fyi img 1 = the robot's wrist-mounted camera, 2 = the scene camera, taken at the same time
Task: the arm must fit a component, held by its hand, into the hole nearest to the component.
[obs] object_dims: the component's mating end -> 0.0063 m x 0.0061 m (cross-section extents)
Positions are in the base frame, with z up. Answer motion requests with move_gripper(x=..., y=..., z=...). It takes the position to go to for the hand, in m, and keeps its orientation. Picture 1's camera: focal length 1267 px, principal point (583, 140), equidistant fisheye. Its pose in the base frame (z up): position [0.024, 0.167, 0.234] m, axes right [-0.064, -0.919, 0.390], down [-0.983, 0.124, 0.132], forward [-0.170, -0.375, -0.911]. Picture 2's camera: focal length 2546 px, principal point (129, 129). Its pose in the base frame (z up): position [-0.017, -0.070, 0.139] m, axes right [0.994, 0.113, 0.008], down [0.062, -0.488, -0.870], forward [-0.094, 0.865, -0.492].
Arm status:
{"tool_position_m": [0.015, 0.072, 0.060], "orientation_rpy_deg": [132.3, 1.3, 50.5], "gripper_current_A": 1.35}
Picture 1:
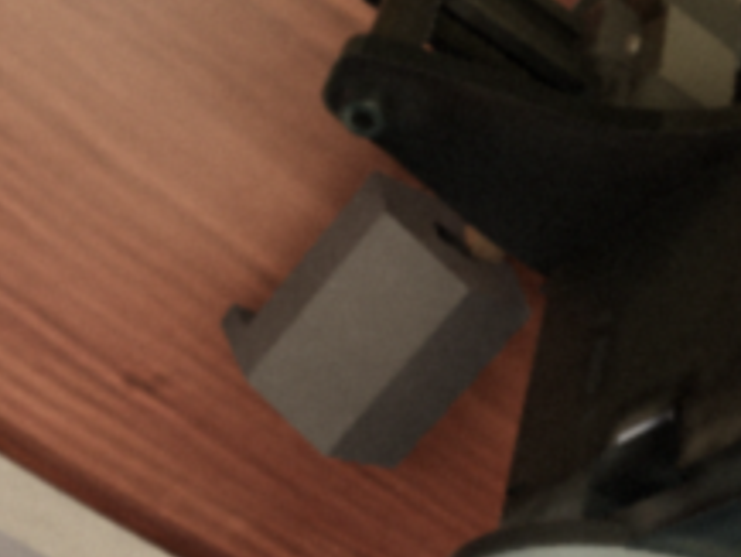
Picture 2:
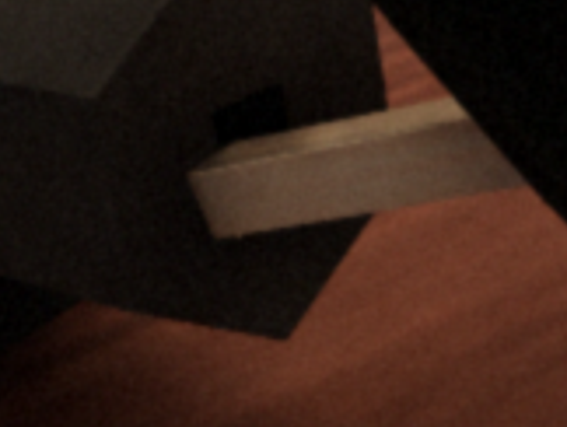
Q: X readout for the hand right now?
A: 0.015 m
